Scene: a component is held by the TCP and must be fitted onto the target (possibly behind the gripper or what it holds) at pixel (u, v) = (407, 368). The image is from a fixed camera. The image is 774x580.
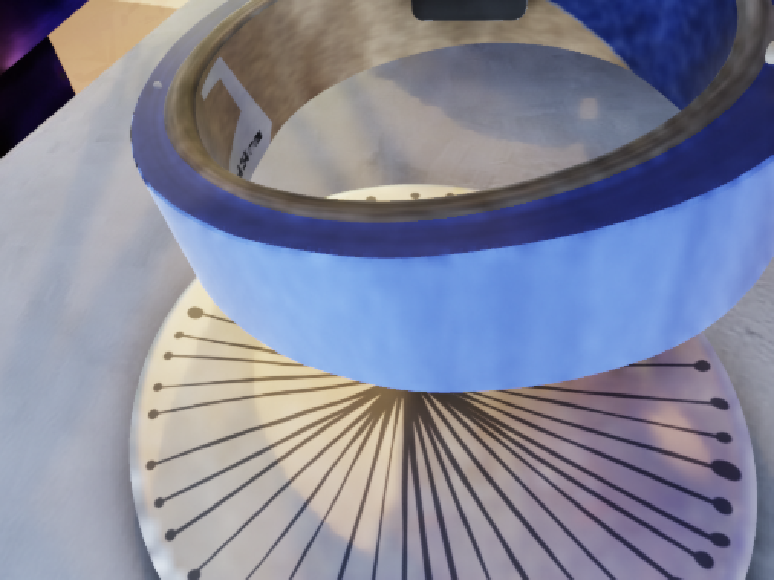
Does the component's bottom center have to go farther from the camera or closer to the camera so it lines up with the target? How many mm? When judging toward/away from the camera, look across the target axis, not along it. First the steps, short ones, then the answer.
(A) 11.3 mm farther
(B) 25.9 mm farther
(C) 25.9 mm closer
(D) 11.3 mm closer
Bottom at [442, 152], target at [407, 368]
Gap along the axis ≈ 28.8 mm
Pushed straight on, it lands at [440, 261]
Its miss has a component of 108.0 px farther from the camera
Scale that way ≈ 4.17 px/mm
Offset = 108.0 / 4.17 = 25.9 mm
=> C
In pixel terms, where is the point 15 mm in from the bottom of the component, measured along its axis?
[433, 79]
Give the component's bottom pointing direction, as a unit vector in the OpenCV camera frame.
[0.27, 0.72, 0.64]
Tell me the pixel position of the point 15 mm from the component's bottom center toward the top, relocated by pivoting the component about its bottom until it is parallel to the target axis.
[444, 78]
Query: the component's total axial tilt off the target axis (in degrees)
6
